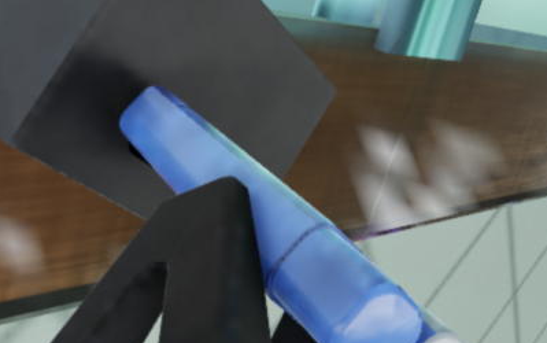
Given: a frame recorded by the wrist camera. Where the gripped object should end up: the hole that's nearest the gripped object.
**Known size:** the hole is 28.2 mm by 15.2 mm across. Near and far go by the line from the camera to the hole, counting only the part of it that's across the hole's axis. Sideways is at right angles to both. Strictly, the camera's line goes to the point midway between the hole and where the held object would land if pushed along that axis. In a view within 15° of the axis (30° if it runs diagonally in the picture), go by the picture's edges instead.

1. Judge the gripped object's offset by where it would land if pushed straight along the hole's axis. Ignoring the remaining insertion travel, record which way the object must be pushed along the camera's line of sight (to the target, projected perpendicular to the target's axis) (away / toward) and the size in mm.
Away, 14.3 mm

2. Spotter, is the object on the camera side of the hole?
Yes

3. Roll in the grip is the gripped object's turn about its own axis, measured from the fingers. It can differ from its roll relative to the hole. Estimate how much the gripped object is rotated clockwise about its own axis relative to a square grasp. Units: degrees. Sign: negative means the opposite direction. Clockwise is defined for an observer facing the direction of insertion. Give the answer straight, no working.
1.5

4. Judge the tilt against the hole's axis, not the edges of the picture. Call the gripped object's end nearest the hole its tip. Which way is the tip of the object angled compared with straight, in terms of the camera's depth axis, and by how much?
Away from the camera, 23.4°

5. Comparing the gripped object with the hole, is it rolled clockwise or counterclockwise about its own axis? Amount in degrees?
6.1° clockwise

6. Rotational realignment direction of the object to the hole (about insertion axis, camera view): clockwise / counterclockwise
counterclockwise
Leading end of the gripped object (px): (176, 140)
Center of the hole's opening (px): (177, 142)
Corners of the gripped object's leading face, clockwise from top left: (154, 77), (236, 155), (196, 199), (110, 123)
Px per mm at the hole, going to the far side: 3.0
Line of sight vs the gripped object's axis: 26.4°
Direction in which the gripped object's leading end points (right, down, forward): [-0.41, -0.31, 0.86]
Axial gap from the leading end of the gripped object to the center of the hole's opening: 11.7 mm
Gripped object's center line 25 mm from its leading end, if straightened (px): (268, 192)
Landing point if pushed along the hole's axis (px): (138, 119)
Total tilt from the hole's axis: 24.2°
